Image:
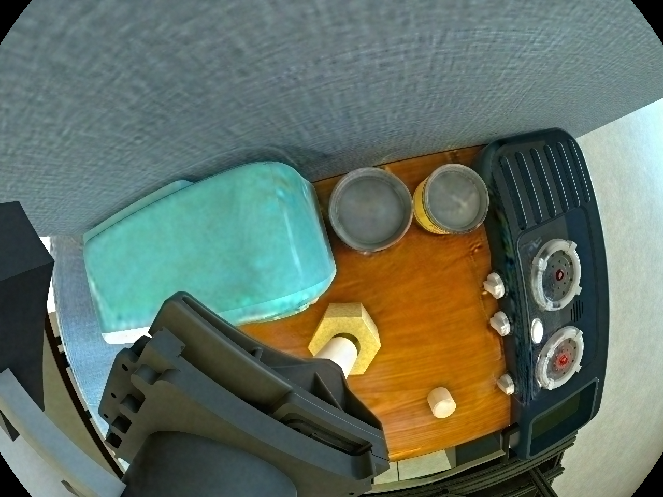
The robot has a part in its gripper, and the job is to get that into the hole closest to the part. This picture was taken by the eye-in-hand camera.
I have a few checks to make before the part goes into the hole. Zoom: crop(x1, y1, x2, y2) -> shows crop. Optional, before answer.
crop(310, 280, 410, 380)
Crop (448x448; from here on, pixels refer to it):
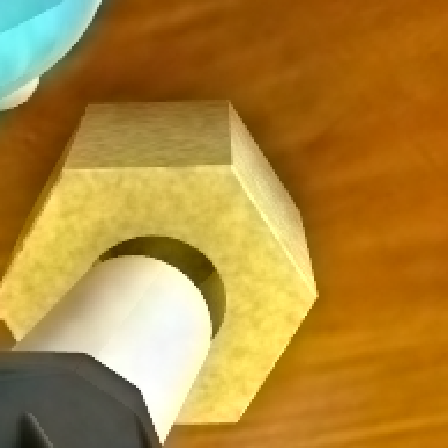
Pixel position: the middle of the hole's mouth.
[152, 303]
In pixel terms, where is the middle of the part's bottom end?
[138, 325]
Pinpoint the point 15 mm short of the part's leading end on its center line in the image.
[119, 350]
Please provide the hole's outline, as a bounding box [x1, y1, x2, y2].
[79, 235, 226, 367]
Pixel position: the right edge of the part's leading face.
[211, 338]
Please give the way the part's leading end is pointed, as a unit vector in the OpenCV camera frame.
[0.27, 0.04, 0.96]
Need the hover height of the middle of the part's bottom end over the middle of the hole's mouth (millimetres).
14.2
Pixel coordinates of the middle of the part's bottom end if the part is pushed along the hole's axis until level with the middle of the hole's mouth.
[142, 297]
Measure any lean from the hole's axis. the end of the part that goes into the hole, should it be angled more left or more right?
left
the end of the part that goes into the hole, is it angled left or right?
right
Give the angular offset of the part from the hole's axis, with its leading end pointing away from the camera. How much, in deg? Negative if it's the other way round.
4
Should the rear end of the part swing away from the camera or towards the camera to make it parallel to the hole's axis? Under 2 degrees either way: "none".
Away
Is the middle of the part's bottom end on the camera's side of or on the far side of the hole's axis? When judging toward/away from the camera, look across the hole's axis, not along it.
Camera's side
